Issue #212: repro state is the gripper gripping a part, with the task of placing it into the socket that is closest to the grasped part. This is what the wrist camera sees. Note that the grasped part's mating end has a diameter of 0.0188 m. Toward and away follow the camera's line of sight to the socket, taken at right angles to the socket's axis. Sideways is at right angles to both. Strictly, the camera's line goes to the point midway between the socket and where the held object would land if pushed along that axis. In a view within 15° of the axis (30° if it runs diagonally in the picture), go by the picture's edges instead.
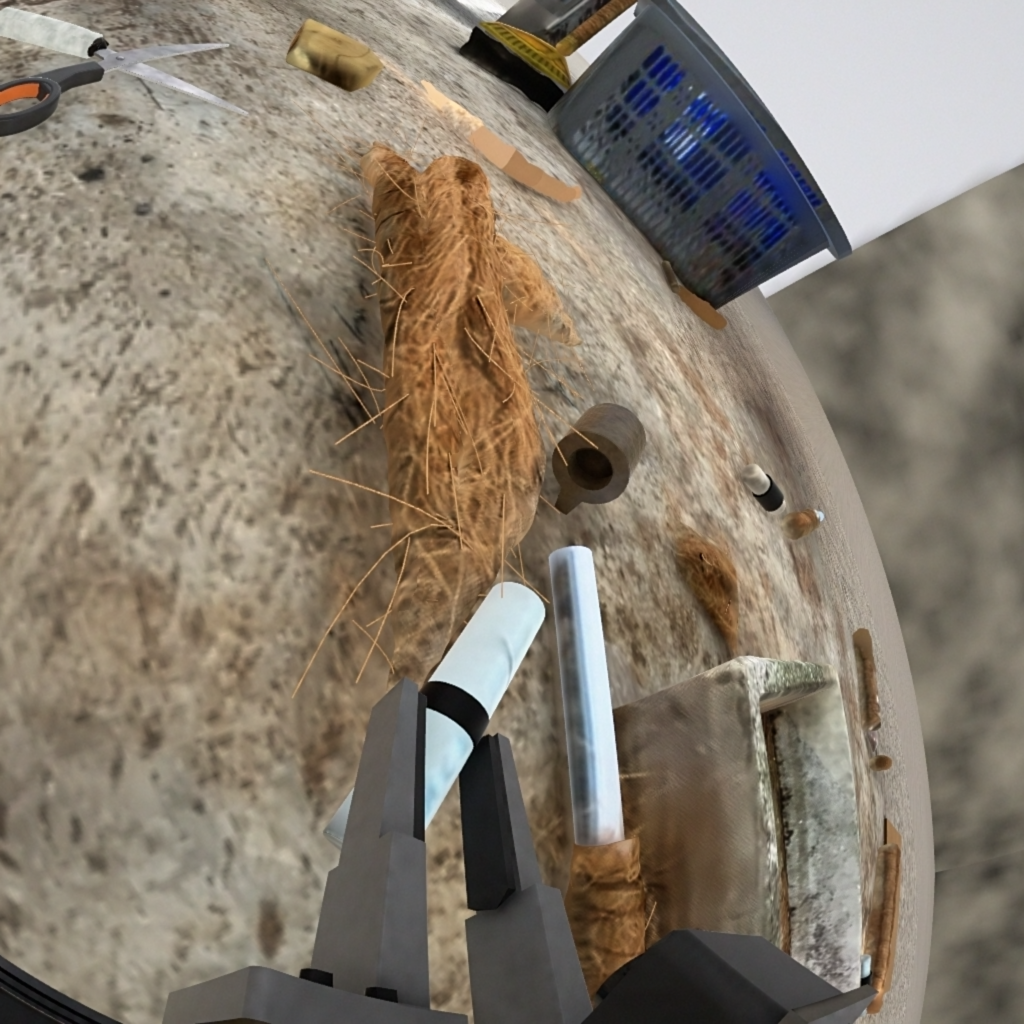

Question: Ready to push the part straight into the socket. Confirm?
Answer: No. Shift the part 4.7 mm left and 2.0 mm to the near side. Then slide it straight in.
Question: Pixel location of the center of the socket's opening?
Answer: (589,469)
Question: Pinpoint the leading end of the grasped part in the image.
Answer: (517,605)
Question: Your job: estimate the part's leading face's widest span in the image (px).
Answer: 60 px
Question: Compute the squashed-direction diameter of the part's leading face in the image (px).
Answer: 40 px
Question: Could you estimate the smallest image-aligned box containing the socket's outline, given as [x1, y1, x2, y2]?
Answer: [567, 447, 612, 490]
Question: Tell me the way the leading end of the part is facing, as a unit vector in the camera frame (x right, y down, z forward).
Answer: [0.39, -0.51, 0.77]
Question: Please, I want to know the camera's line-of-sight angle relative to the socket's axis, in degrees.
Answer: 31.9 degrees
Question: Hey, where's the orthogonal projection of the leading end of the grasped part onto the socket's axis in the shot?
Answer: (507,593)
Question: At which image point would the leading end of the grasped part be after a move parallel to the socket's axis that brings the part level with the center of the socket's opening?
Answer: (596,478)
